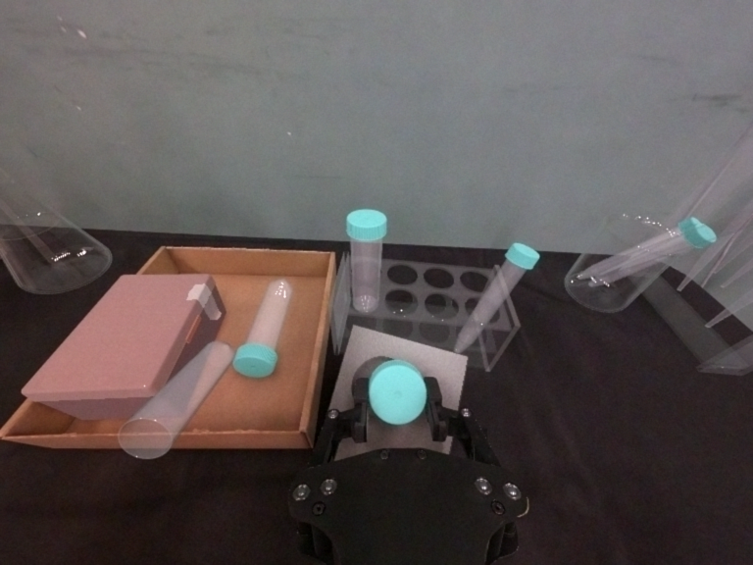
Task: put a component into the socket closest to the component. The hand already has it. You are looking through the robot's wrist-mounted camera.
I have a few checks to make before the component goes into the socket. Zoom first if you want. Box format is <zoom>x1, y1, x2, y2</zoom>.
<zoom>300, 310, 440, 450</zoom>
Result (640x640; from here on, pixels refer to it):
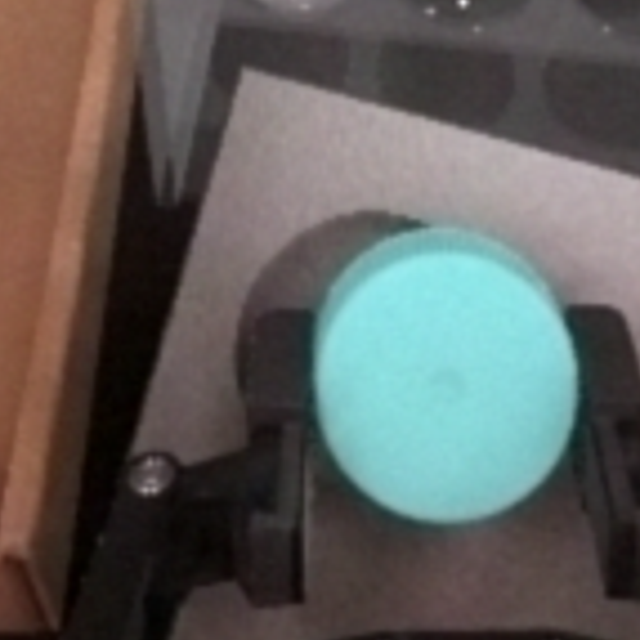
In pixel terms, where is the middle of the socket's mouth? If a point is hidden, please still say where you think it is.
(371,352)
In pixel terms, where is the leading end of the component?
(439,358)
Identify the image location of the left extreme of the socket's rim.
(234,353)
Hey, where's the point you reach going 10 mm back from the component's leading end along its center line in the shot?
(445,381)
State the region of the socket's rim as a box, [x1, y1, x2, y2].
[234, 211, 508, 501]
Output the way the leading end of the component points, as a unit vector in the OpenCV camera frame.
[0.00, 0.09, 1.00]
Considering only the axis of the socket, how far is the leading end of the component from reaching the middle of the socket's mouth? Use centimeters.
Can't tell exactly when looking along the axis: probably 0.20 to 2.30 cm. A side view would help.
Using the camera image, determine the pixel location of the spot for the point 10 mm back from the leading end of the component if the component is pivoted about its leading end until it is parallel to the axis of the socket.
(446,370)
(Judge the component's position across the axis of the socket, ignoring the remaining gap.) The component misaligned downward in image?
No
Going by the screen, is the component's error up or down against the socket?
The error is up on the screen.
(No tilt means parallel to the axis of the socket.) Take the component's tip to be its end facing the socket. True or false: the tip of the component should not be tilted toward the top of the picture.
True
